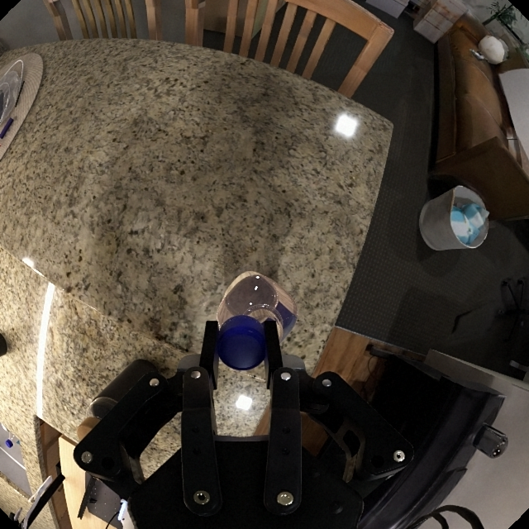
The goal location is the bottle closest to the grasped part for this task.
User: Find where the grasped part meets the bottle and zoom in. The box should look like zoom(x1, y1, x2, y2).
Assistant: zoom(170, 270, 290, 390)
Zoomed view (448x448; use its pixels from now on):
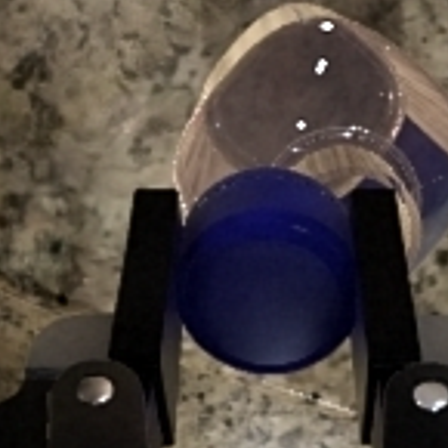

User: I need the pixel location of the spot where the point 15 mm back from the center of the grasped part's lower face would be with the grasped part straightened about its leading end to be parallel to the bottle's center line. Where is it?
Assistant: (270, 277)

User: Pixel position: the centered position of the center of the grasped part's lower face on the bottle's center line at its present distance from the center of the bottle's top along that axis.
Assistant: (357, 247)

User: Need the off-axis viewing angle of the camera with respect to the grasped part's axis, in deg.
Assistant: 24.8 deg

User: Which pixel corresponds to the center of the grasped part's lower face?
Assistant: (269, 249)

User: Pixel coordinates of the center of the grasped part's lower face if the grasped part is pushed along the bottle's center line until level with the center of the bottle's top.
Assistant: (268, 235)

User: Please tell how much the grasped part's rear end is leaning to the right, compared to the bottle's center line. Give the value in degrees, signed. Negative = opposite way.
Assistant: -2.7

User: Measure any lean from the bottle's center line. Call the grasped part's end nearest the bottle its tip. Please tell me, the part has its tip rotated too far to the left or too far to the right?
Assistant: Too far to the right.

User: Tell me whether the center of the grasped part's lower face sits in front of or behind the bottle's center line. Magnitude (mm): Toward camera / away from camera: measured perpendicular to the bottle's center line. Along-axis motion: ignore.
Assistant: In front, 3 mm

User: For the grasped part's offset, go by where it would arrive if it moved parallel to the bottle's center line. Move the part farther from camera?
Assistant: Yes

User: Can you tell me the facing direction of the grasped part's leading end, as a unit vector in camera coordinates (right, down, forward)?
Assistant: [-0.08, -0.14, 0.99]

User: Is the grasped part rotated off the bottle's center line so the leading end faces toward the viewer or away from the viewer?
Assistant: Toward

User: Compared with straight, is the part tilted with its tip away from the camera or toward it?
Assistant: It's tilted with its tip toward the camera.

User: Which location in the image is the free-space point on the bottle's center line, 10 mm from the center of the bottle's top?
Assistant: (358, 250)

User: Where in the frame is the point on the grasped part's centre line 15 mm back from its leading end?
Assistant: (268, 289)

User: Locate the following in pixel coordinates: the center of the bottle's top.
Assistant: (352, 234)
